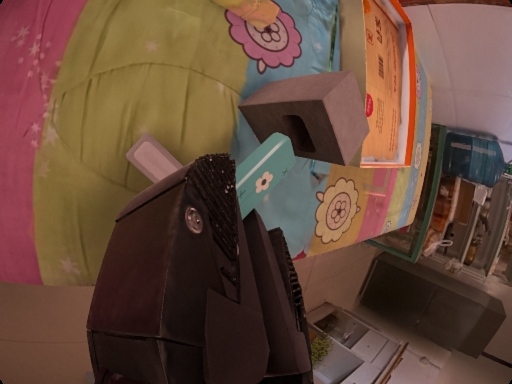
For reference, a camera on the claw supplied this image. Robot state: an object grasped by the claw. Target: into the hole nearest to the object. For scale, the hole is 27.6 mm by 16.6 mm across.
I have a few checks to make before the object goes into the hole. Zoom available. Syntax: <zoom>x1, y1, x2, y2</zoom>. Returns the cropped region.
<zoom>210, 90, 330, 210</zoom>
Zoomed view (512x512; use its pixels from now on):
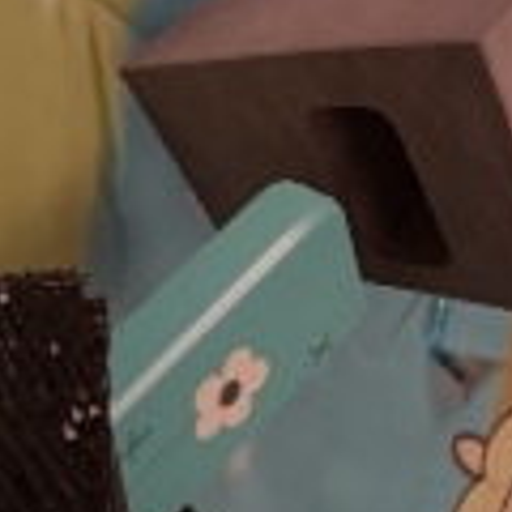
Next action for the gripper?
Tilt the object's tail end 2 degrees toward the camera, pivoting on its leading end. Roll it 16 degrees counterclockwise, as seen from its tail end. Then push it straight in.
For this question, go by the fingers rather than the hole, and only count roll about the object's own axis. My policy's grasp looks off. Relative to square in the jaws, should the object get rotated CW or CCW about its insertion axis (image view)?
CCW
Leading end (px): x=329, y=242
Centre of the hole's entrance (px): x=379, y=189
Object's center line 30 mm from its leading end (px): x=175, y=396
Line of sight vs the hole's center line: 55 degrees
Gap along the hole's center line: 11.8 mm
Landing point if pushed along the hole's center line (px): x=379, y=190
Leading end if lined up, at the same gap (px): x=329, y=241
